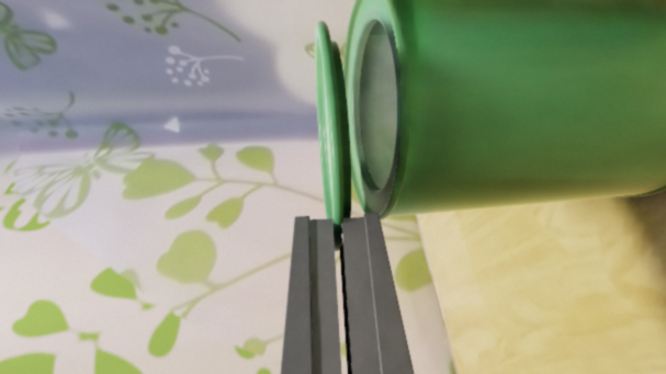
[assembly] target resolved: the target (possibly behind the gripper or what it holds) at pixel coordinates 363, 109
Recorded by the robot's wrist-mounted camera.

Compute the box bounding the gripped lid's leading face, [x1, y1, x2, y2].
[330, 41, 351, 232]

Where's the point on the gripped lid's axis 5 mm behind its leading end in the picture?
(326, 141)

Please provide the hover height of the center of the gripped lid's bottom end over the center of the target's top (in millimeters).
16

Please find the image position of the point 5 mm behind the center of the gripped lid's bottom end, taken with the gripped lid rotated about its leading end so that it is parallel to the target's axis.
(326, 141)

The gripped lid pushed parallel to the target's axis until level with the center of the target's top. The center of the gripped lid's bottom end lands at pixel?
(377, 138)

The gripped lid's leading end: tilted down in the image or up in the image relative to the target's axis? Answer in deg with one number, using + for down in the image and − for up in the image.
-1

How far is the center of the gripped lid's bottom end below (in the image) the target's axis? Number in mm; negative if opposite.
13

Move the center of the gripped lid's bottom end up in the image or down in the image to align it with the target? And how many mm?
13 mm up

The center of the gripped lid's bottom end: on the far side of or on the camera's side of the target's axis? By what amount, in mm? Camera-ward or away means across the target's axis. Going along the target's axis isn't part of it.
21 mm to the camera's side

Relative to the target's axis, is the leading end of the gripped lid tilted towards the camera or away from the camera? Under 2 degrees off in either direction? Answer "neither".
Towards

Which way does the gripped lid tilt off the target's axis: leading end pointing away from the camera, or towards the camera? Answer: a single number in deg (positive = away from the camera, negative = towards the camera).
-5
